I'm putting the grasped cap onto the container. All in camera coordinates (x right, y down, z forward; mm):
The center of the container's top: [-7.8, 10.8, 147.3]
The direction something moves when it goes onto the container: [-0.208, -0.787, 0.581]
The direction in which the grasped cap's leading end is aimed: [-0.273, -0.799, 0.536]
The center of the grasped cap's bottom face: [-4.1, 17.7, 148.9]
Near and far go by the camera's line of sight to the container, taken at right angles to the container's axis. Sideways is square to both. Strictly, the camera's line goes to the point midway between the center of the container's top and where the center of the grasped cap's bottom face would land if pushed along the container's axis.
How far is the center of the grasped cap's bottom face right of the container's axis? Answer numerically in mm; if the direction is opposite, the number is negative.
2.3
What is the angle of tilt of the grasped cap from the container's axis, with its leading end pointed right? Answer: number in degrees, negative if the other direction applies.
-3.6
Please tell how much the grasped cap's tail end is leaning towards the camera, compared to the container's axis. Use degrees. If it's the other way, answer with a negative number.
-2.8
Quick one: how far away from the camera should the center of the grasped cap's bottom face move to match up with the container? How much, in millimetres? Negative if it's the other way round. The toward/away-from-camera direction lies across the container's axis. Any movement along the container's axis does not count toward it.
-5.6
